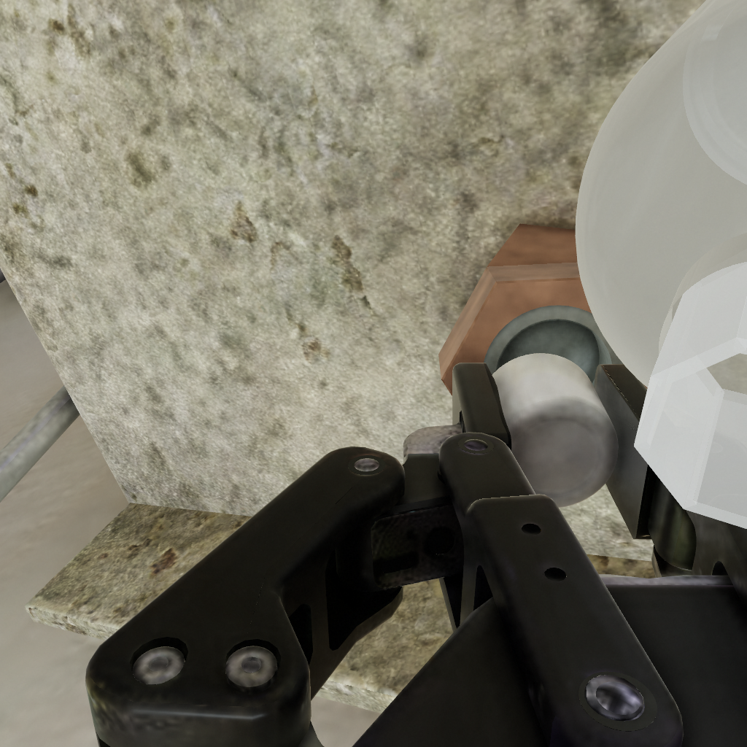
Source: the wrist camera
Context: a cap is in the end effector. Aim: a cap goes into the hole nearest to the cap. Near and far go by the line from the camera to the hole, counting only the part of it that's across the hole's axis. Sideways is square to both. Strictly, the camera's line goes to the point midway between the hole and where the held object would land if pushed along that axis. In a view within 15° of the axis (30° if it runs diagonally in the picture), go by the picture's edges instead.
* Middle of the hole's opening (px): (553, 375)
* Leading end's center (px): (536, 406)
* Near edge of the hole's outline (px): (527, 326)
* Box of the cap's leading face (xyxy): [478, 352, 595, 457]
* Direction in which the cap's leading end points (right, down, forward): [0.04, -0.39, 0.92]
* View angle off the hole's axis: 19 degrees
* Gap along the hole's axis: 23.4 mm
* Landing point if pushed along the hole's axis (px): (522, 377)
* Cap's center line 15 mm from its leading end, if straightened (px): (547, 429)

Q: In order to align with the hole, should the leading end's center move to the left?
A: No

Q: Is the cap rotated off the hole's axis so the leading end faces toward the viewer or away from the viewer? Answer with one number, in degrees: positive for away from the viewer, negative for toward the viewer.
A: -6

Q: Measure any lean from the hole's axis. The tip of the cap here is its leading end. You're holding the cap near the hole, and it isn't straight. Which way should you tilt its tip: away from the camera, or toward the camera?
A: away
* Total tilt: 7 degrees
